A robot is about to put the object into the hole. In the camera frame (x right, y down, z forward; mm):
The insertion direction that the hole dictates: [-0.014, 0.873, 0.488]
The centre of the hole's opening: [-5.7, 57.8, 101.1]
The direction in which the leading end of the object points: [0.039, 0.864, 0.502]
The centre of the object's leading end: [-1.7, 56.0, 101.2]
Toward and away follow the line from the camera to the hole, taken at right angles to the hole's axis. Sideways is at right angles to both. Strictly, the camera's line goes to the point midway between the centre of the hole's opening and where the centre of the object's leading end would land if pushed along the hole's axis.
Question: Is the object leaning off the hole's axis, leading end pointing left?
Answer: no
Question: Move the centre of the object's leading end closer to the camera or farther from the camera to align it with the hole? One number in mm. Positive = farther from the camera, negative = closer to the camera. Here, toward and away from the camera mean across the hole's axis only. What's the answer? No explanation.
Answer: -0.9
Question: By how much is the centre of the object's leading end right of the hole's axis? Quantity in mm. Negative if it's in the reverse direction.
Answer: 4.0
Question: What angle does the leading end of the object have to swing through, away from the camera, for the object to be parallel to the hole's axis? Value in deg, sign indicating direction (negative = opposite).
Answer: -1
